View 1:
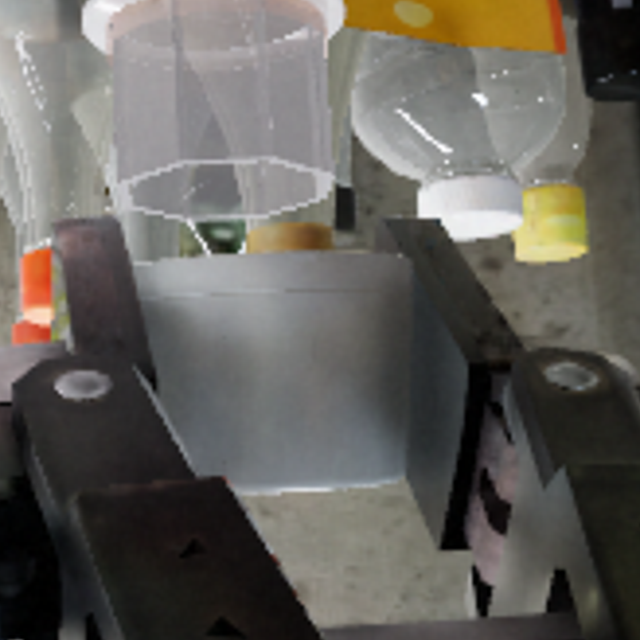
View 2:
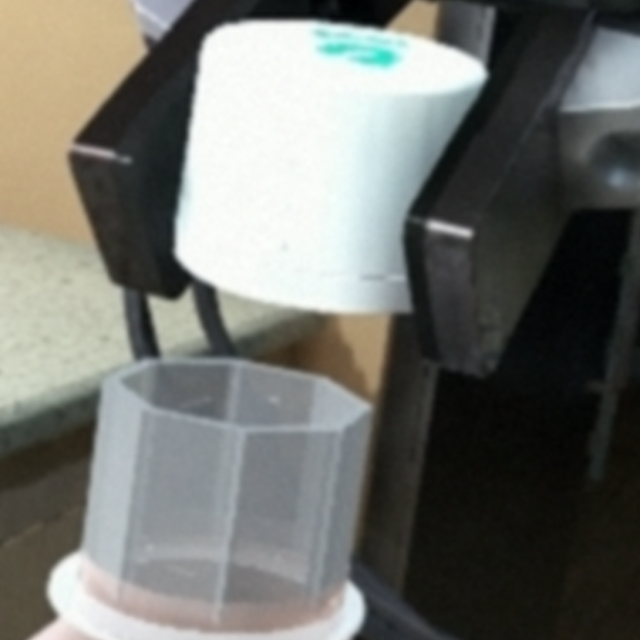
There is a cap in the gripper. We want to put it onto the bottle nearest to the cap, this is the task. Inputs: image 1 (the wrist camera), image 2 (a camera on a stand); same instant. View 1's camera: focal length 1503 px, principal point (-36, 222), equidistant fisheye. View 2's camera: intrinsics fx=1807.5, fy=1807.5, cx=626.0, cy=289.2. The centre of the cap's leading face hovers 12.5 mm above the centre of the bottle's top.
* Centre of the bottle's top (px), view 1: (224, 191)
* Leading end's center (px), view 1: (262, 267)
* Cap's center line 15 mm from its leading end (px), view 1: (267, 406)
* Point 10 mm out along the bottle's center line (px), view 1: (228, 274)
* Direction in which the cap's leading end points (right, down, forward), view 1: [-0.02, -0.99, 0.13]
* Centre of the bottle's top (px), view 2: (240, 392)
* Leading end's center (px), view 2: (328, 262)
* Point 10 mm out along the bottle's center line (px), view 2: (253, 298)
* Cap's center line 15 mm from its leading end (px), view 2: (342, 128)
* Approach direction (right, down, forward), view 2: [-0.17, 0.97, 0.18]
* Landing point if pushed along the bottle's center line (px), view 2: (312, 373)
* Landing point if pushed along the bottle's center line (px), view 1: (256, 156)
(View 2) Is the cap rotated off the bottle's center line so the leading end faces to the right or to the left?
Right
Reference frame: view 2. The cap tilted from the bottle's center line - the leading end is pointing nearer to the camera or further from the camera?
Further
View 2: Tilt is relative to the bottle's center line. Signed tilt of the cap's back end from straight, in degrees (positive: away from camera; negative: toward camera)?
-7°
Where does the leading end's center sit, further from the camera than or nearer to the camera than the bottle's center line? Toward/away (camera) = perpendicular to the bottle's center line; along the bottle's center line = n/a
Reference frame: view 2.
Further
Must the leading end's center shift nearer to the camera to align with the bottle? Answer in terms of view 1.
No
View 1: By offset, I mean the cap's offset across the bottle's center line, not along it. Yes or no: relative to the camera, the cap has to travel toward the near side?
No
